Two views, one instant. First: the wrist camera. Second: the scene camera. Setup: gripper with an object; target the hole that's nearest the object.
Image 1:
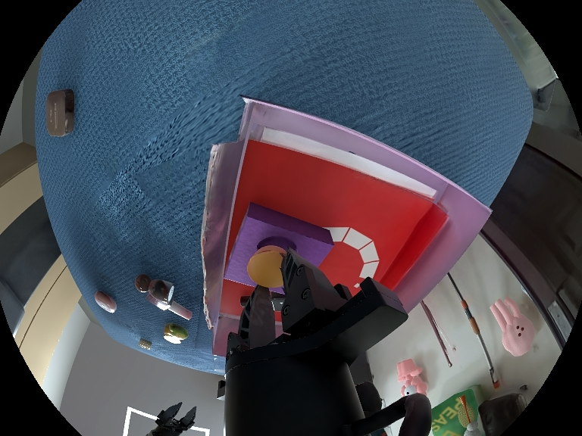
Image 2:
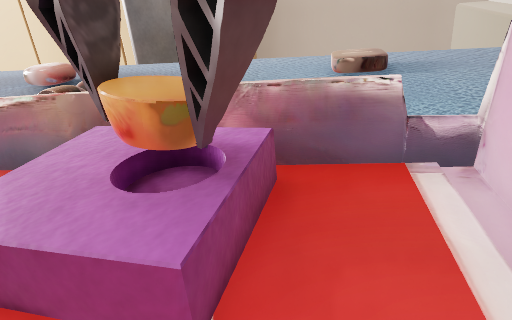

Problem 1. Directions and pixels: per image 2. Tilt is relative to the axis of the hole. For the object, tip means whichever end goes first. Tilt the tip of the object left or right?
Right

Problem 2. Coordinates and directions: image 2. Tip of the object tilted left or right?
Left

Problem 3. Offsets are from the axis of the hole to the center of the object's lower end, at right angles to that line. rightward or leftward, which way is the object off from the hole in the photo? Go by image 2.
rightward

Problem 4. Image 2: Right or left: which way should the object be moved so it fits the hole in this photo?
left

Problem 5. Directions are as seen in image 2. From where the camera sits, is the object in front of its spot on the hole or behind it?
behind
